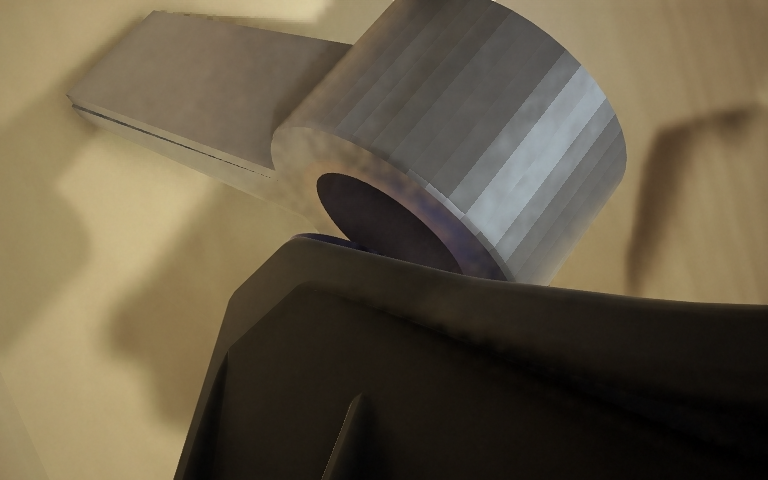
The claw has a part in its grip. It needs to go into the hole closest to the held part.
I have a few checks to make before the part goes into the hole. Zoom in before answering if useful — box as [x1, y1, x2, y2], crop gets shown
[270, 110, 580, 420]
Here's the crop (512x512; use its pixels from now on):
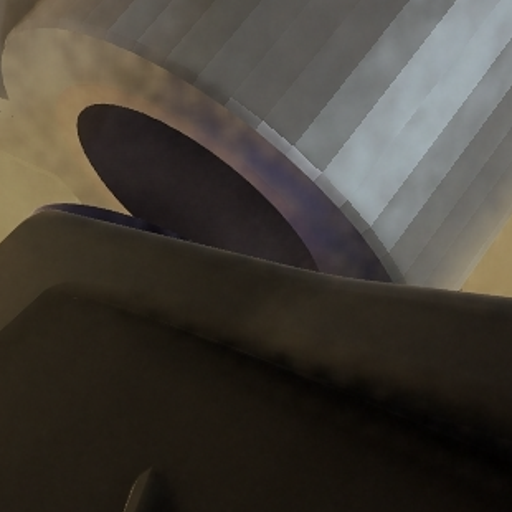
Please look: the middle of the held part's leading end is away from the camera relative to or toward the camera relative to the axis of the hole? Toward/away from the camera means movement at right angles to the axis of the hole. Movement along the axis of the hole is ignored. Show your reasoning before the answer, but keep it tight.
Leading end at [150, 269], hole at [196, 211]
Gap along the axis ≈ 4.4 mm
Pushed straight in, it lands at [188, 222]
Its miss has a component of 13.2 px away from the camera
Scale that way ≈ 4.81 px/mm
Offset = 13.2 / 4.81 = 2.7 mm
=> away
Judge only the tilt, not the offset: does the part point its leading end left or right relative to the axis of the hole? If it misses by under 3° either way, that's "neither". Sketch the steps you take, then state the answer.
Leading end at [150, 269]
10 mm back along its center line: [93, 402]
If it were straight, that would be at [59, 382]
The difference has a component of 39.2 px right
At about 15.15 px/mm, that's 39.2 / 15.15 = 2.6 mm
Its rear end leans asin(2.6 / 10) = 15° that way, so its leading end points left
=> left
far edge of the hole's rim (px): [167, 247]
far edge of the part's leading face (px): [127, 299]
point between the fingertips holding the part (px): [116, 319]
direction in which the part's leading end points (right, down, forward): [0.37, -0.86, 0.35]
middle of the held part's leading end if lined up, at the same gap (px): [157, 260]
